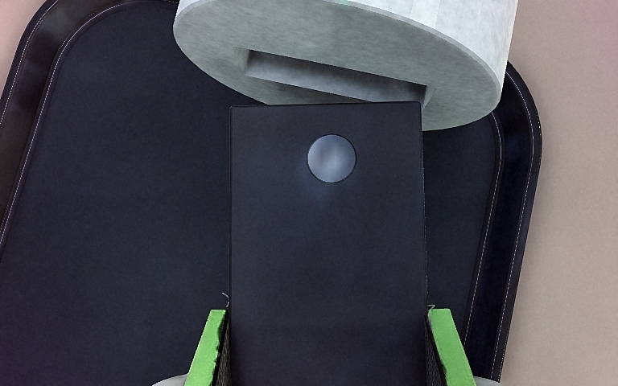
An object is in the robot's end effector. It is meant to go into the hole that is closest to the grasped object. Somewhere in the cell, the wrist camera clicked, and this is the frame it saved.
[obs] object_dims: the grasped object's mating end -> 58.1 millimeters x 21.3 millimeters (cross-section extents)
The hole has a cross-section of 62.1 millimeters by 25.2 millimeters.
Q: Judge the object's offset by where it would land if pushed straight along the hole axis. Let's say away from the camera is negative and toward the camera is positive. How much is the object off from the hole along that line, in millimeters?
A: -3 mm
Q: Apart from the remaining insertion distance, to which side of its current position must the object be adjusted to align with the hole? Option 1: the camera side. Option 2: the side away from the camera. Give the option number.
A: 1
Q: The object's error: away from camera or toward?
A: Away from the camera.
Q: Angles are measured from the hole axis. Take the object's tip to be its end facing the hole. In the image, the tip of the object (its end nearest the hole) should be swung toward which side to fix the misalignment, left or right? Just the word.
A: right
